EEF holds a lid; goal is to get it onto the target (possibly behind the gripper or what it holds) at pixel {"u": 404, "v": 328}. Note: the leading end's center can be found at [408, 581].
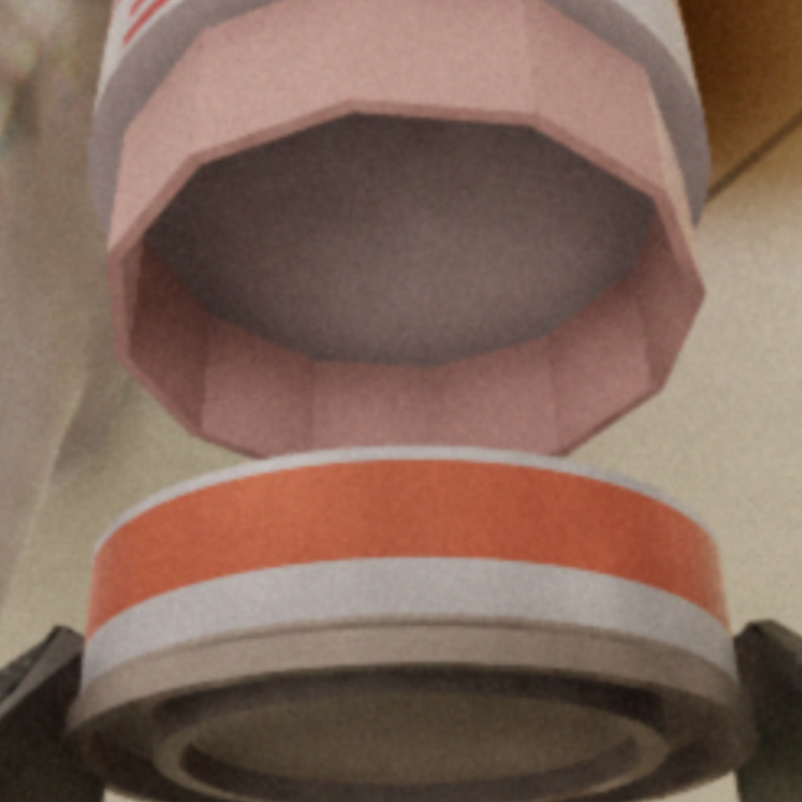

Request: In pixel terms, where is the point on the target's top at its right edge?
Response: [701, 321]
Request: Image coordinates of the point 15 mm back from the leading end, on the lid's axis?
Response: [411, 716]
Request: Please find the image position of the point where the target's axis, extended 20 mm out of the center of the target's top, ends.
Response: [408, 491]
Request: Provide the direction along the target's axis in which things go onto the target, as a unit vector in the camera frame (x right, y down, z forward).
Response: [-0.02, -0.81, 0.59]
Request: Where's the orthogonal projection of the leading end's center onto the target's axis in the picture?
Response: [407, 460]
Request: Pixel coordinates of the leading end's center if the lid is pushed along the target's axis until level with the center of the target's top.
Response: [405, 457]
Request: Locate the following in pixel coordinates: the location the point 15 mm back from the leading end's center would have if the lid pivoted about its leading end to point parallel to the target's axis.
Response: [411, 709]
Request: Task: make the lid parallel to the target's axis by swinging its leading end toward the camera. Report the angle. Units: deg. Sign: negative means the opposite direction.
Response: -8.3
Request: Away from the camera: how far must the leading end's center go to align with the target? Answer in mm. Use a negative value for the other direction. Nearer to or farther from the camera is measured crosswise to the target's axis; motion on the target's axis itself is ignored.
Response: -23.9
